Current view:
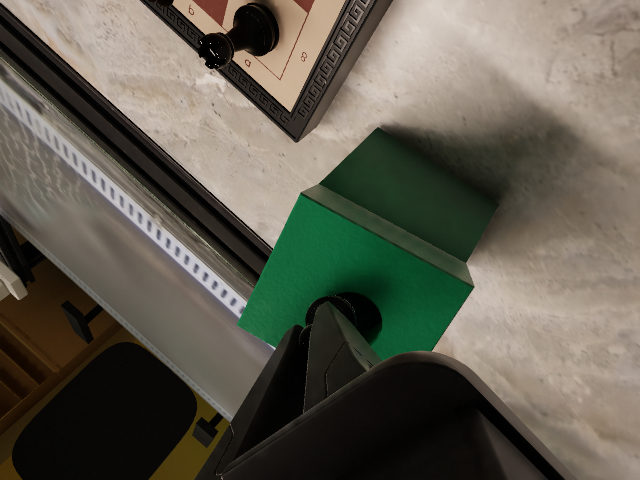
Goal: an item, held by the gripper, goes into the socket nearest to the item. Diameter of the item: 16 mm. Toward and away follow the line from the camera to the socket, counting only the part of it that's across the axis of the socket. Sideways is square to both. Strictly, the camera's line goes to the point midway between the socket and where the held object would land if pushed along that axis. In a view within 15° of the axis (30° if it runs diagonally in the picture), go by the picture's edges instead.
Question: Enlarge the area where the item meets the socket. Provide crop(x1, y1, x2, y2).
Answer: crop(260, 210, 430, 380)
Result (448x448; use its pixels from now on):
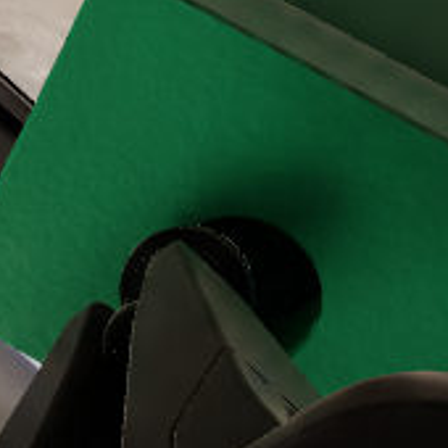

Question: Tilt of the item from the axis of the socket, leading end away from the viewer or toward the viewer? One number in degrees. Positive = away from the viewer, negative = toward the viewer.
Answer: +5

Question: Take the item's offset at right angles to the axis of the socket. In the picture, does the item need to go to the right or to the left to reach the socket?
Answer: It needs to go to the right.

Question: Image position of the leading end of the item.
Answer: [194, 284]

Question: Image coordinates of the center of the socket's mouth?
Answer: [238, 294]

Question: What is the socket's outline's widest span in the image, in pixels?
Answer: 168 px

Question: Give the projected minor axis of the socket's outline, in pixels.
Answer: 151 px

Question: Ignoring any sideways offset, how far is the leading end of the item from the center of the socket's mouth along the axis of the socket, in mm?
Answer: 1.9 mm

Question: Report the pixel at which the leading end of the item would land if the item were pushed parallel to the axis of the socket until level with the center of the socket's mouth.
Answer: [197, 278]

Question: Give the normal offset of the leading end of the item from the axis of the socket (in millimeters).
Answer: 5.3 mm
